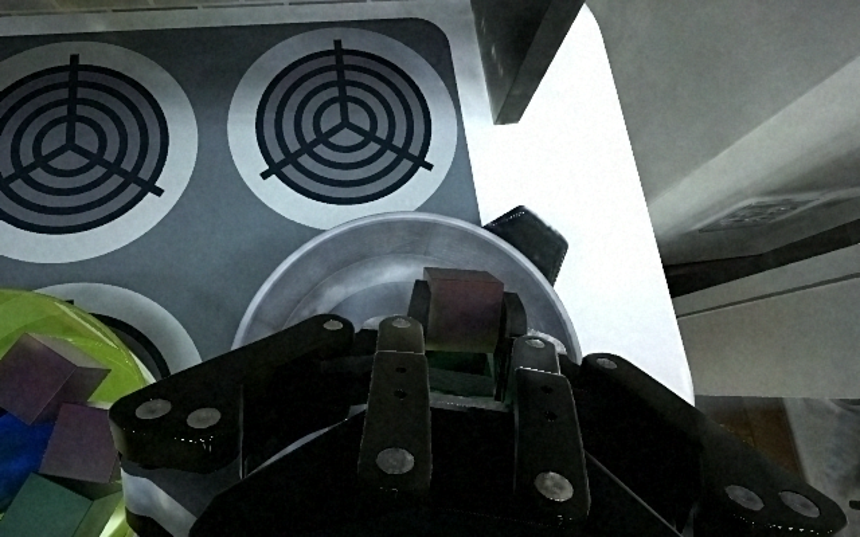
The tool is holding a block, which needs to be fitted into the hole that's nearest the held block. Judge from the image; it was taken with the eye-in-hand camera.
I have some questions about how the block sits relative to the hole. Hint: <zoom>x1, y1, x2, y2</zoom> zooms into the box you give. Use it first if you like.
<zoom>360, 230, 550, 420</zoom>
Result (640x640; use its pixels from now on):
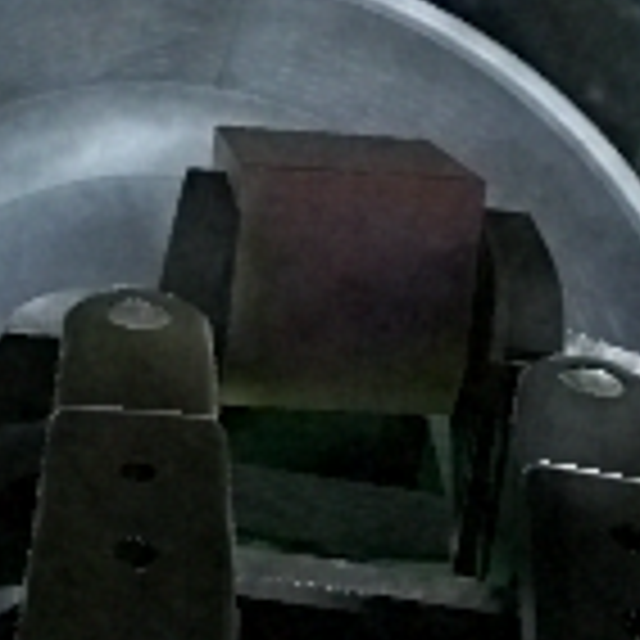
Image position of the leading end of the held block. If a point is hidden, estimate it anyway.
(320, 374)
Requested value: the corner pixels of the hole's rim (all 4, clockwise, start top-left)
(214, 385), (428, 417), (445, 495), (199, 457)
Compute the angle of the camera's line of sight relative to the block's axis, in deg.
73°
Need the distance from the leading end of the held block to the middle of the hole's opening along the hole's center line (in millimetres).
7.7 mm
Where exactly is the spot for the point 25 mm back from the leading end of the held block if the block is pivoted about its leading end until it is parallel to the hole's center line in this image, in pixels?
(354, 153)
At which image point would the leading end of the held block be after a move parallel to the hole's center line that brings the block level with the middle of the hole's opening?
(310, 440)
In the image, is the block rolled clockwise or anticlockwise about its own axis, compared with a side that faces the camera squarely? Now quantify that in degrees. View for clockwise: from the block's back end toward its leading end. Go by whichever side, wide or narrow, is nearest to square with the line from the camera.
anticlockwise, 12°
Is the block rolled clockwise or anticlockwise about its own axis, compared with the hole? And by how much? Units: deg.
anticlockwise, 10°
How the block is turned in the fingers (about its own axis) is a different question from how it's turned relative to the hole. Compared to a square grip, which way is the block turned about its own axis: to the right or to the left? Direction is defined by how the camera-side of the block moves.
right
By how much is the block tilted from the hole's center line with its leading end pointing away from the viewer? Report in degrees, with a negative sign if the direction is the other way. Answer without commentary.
0
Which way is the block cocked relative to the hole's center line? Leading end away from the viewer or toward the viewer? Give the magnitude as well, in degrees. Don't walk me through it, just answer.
0°
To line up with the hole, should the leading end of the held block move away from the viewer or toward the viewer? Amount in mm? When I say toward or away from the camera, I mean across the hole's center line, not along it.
away, 2.1 mm
